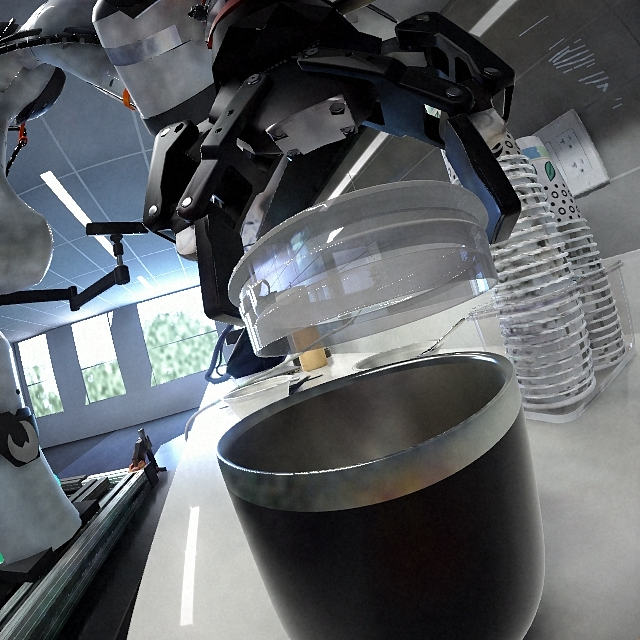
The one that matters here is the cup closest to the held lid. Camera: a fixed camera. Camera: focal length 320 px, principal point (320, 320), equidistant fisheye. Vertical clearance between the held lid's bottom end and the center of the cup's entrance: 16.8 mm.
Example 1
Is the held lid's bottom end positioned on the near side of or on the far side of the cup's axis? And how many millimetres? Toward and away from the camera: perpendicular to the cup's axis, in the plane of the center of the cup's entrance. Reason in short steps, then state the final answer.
Lower end at (378, 324), cup at (361, 398)
Gap along the axis ≈ 16.8 mm
Pushed straight in, it lands at (393, 380)
Its miss has a component of 8.3 px to the far side
Scale that way ≈ 0.85 px/mm
Offset = 8.3 / 0.85 = 9.8 mm
=> Far side, 9.8 mm

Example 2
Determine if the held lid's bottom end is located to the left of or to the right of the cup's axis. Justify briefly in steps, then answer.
Lower end at (378, 324), cup at (361, 398)
Gap along the axis ≈ 16.8 mm
Pushed straight in, it lands at (393, 380)
Its miss has a component of 36.0 px right
Scale that way ≈ 3.63 px/mm
Offset = 36.0 / 3.63 = 9.9 mm
=> Right

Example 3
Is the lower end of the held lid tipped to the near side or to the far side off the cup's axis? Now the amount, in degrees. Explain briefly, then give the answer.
If it were straight, the held lid would be seen about 87° from end-on
It's seen about 95° from end-on
Its back end leans 95 - 87 = 8° to the far side, so its lower end points to the near side
=> Near side, 8°

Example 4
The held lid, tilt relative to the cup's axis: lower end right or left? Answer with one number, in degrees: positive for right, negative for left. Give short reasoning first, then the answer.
Lower end at (378, 324)
20 mm back along its center line: (357, 260)
If it were straight, that would be at (357, 257)
The difference has a component of 0.1 px right
At about 3.4 px/mm, that's 0.1 / 3.4 = 0.0 mm
Its back end leans asin(0.0 / 20) = 0° that way
=> 0

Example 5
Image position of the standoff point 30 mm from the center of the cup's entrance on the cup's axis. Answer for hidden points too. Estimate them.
(328, 287)

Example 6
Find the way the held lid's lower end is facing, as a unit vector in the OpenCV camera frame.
[0.26, 0.95, -0.16]

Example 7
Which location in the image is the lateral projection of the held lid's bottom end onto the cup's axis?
(343, 336)
